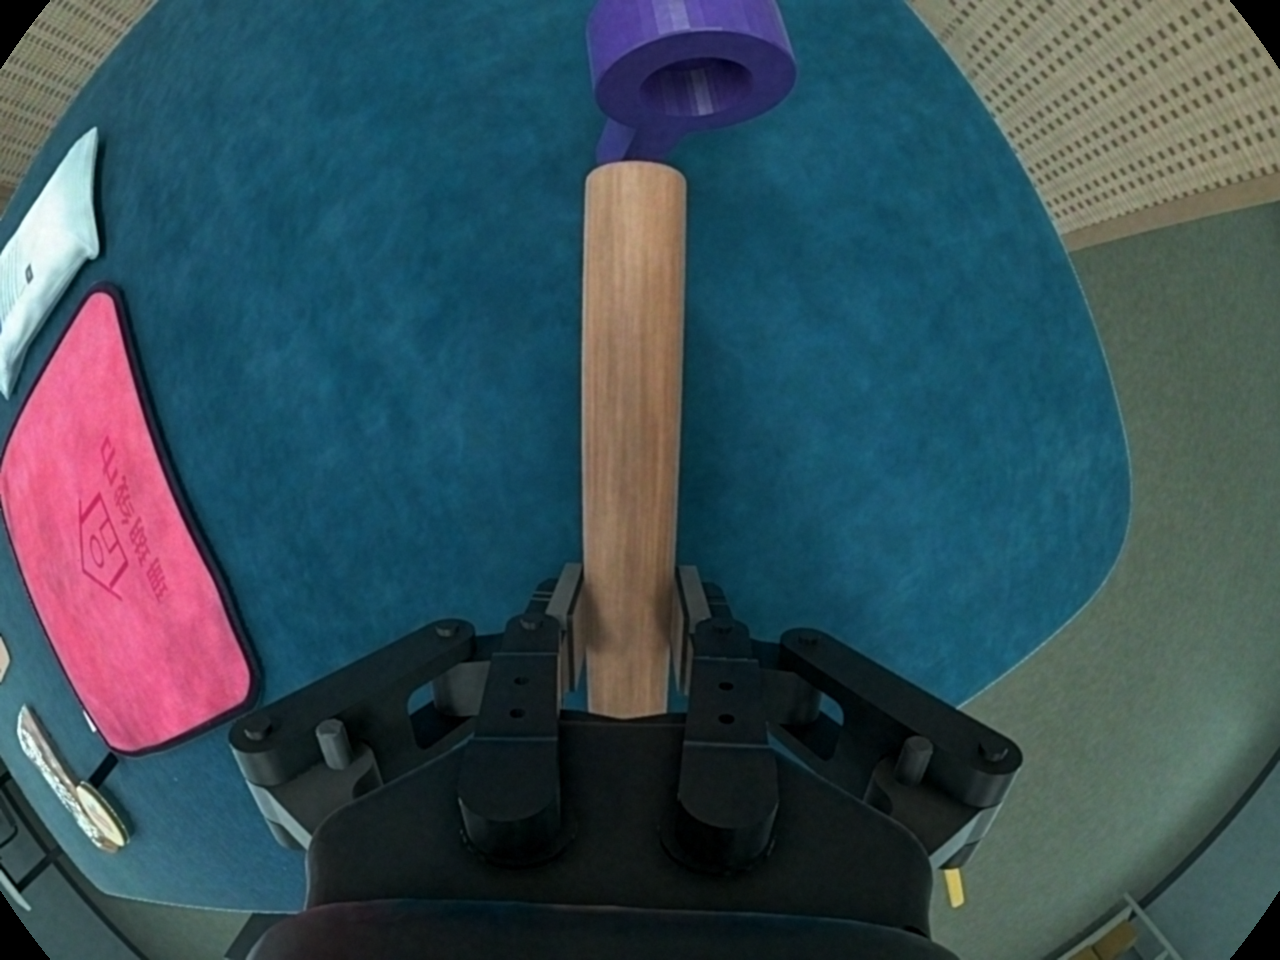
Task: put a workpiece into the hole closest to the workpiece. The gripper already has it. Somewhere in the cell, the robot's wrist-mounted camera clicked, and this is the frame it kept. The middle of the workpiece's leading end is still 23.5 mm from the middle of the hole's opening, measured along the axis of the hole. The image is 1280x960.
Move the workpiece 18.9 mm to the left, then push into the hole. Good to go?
Not yet. That move goes the wrong way. Swing the workpiece's back end 9° to the right and 5° nearer to the camera, pivoting on its leading end. Shift the workpiece 18.9 mm to the right. Then push it straight in.
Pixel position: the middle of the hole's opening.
(697, 89)
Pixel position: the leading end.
(636, 173)
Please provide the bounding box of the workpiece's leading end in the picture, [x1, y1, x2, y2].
[588, 158, 684, 186]
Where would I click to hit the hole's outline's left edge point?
(639, 96)
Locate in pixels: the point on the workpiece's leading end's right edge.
(684, 173)
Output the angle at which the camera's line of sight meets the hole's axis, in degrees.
58°
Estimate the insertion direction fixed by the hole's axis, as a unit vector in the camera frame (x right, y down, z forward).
[-0.13, -0.98, -0.16]
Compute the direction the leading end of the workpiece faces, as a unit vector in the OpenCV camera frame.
[0.02, -0.96, -0.27]
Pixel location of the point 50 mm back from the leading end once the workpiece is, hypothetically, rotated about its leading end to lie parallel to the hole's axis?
(662, 366)
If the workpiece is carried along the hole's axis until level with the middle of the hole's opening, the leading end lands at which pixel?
(625, 98)
